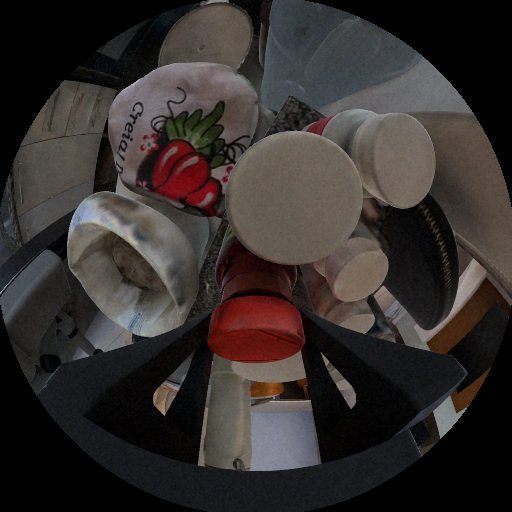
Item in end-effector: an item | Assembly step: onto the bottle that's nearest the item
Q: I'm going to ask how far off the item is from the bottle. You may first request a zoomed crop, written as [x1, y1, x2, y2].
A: [180, 250, 320, 390]
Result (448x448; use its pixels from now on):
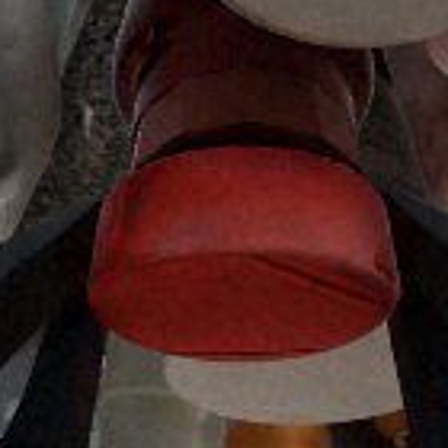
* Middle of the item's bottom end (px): (243, 230)
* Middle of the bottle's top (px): (246, 209)
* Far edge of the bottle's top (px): (247, 271)
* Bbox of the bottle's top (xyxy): [126, 123, 366, 270]
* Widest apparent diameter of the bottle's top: 240 px
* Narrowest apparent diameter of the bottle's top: 147 px
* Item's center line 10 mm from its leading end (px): (244, 285)
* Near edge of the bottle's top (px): (245, 122)
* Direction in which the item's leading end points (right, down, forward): [-0.01, -0.63, 0.78]
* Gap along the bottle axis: 4.6 mm
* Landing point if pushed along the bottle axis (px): (243, 209)
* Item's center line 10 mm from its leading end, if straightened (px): (244, 282)
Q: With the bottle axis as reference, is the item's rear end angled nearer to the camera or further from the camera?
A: Further
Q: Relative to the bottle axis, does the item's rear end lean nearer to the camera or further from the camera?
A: Further
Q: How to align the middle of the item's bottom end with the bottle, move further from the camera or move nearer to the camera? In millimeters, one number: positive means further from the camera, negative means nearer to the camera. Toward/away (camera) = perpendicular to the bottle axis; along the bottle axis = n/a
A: 0.0
